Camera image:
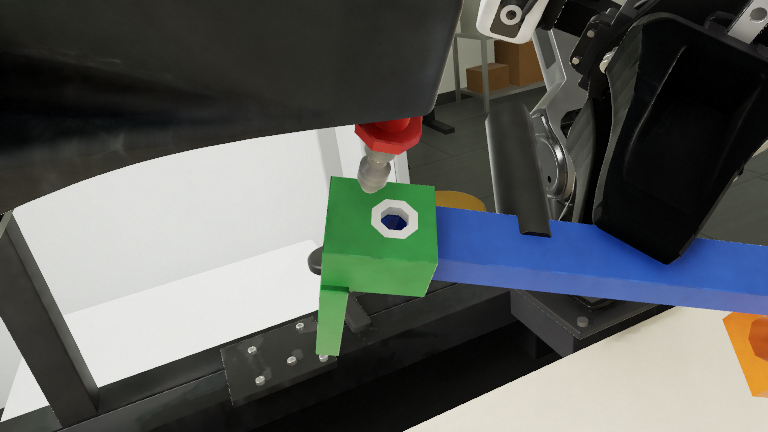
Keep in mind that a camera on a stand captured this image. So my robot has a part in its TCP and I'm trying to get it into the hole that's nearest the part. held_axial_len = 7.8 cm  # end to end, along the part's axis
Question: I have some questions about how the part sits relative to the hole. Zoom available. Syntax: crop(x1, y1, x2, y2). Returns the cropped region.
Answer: crop(170, 90, 450, 370)
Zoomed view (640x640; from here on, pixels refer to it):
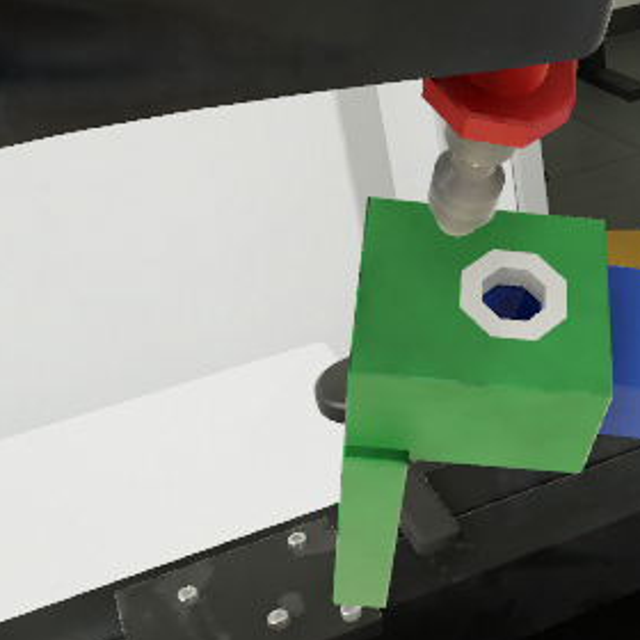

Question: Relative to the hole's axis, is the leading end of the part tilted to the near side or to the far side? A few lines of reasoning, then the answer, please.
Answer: If it were straight, the part would be seen about 39° from end-on
It's seen about 35° from end-on
Its rear end leans 39 - 35 = 4° to the near side, so its leading end points to the far side
Final answer: Far side

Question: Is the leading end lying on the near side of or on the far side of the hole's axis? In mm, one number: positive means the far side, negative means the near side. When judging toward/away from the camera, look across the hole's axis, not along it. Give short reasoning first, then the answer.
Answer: Leading end at (455, 222), hole at (513, 294)
Gap along the axis ≈ 17.2 mm
Pushed straight in, it lands at (437, 330)
Its miss has a component of 50.9 px to the near side
Scale that way ≈ 8.07 px/mm
Offset = 50.9 / 8.07 = 6.3 mm
Final answer: -6.3
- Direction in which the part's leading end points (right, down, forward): [-0.19, 0.50, 0.85]
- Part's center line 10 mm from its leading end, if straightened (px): (467, 145)
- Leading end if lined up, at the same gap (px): (540, 185)
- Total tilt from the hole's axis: 6°
